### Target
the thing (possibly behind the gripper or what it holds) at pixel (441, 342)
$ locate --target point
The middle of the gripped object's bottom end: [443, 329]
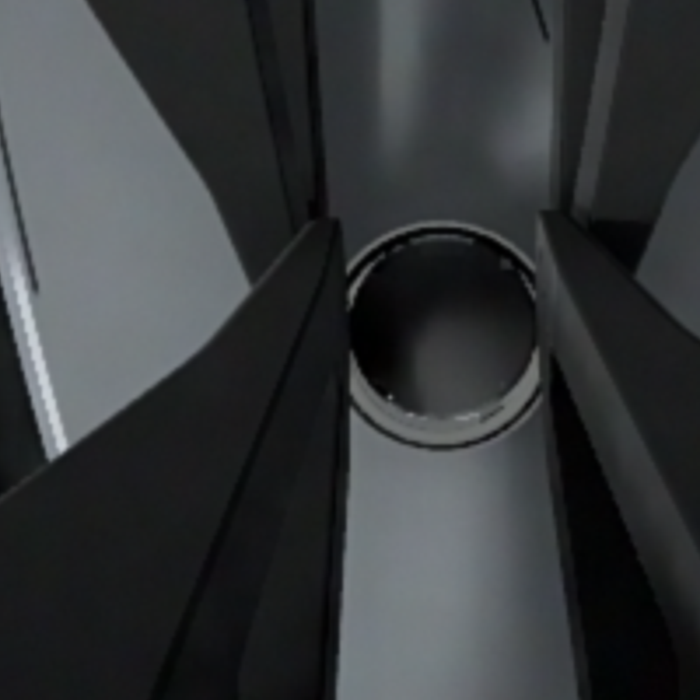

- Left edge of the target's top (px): [334, 341]
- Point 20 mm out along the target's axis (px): [444, 356]
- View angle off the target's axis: 4.2 degrees
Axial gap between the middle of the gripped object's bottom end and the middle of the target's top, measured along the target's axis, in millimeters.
Unclear from nearly end-on: about 10 to 25 mm. A side view would help.
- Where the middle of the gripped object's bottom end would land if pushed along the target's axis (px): [441, 323]
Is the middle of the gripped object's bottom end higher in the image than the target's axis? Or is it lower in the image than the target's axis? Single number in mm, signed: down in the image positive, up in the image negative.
-2.3
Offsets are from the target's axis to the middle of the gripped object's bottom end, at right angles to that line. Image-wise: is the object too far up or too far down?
Too far up
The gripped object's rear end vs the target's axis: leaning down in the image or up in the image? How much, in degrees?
Hard to tell from this view: somewhere between 38.0 degrees up and 7.0 degrees up. A closer look or another angle would help.
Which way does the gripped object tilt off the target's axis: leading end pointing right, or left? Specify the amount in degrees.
Hard to tell from this view: probably between 5.0 degrees left and 25.0 degrees right. A closer look or another angle would help.
